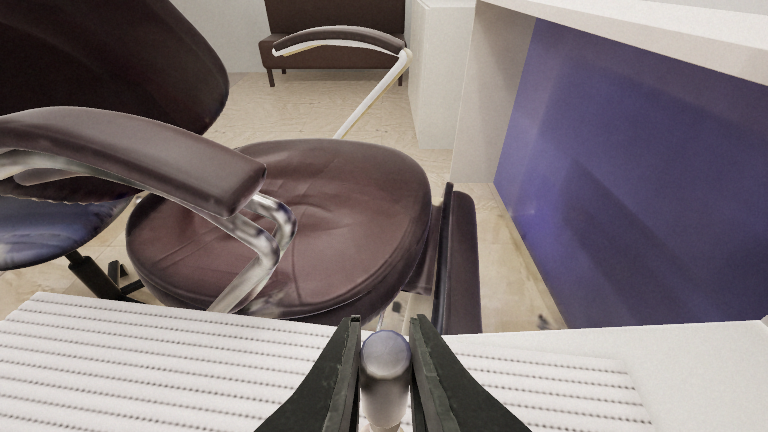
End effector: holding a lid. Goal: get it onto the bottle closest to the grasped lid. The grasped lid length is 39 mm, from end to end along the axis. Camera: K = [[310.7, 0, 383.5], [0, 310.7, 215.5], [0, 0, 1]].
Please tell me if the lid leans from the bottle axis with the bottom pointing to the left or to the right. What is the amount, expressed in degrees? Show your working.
Bottom at (384, 402)
30 mm back along its center line: (385, 365)
If it were straight, that would be at (384, 359)
The difference has a component of 0.8 px to the right
At about 3.55 px/mm, that's 0.8 / 3.55 = 0.2 mm
Its top leans asin(0.2 / 30) = 0° that way
Answer: 0 degrees
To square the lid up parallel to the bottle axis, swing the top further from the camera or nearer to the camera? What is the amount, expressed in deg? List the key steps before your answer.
If it were straight, the lid would be seen about 21° from end-on
It's seen about 17° from end-on
Its top leans 21 - 17 = 4° nearer to the camera, so its bottom points further from the camera
Answer: 4 degrees further
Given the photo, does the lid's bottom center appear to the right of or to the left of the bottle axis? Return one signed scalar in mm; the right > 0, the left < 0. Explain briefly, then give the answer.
Bottom at (384, 402), bottle at (385, 418)
Gap along the axis ≈ 14.0 mm
Pushed straight on, it lands at (384, 418)
Its miss has a component of 0.5 px to the left
Scale that way ≈ 2.69 px/mm
Offset = 0.5 / 2.69 = 0.2 mm
Answer: -0.2
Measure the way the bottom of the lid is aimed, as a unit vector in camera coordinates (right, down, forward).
[-0.01, 0.75, 0.66]
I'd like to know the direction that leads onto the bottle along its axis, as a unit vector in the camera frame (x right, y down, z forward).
[0.00, 0.78, 0.62]
